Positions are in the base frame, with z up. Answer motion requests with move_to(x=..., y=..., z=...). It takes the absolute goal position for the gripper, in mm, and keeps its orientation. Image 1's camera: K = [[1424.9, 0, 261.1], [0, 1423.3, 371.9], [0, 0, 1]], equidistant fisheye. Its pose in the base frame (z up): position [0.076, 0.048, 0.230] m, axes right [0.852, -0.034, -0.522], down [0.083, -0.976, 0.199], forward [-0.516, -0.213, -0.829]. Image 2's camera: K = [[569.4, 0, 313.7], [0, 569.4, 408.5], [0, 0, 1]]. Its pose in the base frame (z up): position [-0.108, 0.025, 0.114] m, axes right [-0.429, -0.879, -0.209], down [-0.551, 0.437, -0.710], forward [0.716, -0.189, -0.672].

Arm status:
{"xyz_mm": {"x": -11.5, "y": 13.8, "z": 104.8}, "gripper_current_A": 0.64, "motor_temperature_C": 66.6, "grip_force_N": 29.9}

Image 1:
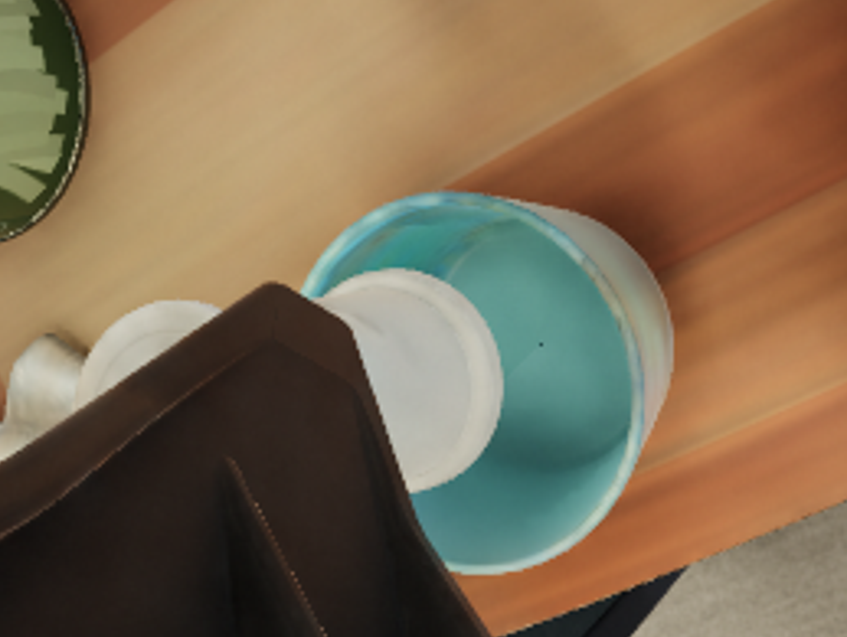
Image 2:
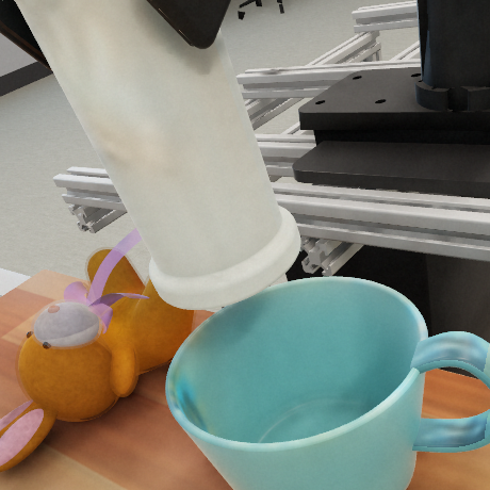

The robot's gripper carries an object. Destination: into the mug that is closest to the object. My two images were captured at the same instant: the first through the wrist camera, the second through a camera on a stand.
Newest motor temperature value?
66.6 C
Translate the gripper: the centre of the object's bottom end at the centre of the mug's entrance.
move_to(x=-14.3, y=7.3, z=82.0)
